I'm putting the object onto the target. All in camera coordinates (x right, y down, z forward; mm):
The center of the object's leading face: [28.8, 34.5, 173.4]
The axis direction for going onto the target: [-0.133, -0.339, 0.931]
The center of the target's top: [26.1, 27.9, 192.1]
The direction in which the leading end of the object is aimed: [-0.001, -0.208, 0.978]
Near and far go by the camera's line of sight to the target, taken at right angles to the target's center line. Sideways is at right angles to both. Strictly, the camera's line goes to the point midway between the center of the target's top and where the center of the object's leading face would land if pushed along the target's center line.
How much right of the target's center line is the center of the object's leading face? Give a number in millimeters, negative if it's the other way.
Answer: 0

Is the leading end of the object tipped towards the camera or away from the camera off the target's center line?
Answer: Away

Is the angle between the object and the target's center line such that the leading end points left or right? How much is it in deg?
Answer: Right, 2.9 degrees

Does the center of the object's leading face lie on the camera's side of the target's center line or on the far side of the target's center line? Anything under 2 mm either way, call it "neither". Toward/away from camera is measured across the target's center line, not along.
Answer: neither
